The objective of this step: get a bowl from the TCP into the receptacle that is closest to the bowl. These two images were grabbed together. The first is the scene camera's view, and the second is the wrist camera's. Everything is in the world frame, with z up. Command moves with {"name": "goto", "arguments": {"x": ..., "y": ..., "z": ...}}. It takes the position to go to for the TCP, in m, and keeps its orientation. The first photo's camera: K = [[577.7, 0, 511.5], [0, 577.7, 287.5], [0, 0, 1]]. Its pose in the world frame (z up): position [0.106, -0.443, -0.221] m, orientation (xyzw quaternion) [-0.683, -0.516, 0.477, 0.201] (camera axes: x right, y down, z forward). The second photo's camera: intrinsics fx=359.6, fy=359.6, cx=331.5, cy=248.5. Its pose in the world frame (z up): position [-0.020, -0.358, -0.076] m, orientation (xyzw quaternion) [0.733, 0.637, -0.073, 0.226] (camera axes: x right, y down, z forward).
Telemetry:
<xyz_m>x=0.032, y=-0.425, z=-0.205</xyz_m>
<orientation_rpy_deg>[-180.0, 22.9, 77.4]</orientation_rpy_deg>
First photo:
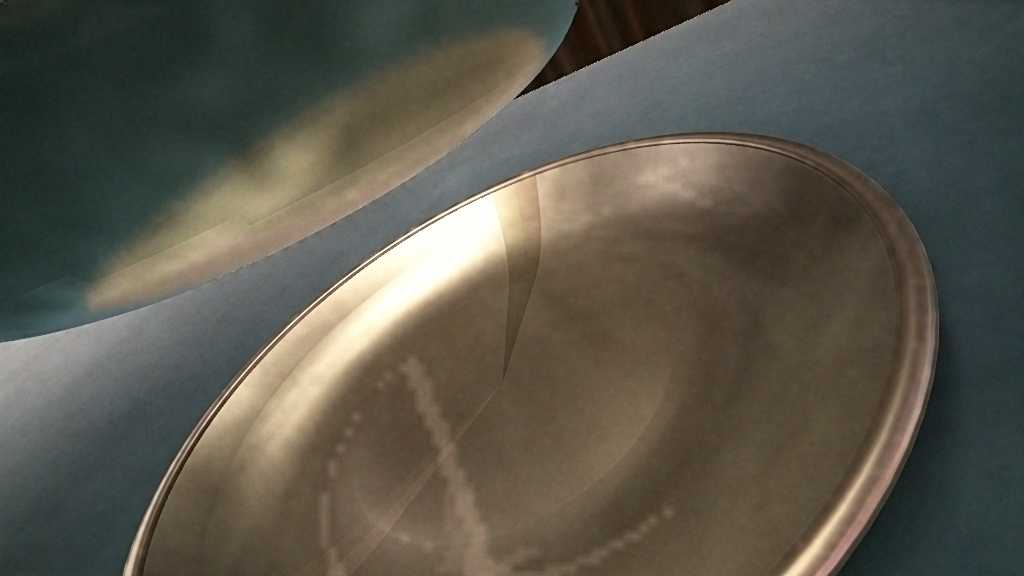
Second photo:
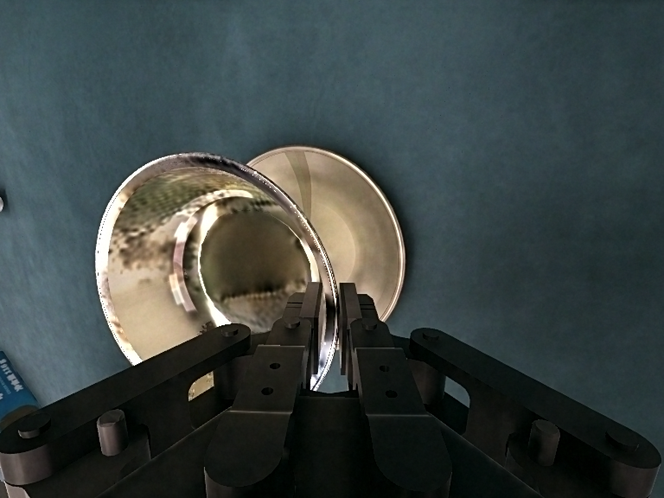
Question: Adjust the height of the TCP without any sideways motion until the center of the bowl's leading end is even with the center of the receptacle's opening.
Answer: {"name": "goto", "arguments": {"x": 0.032, "y": -0.425, "z": -0.242}}
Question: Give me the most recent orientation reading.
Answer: [-180.0, 22.9, 77.4]
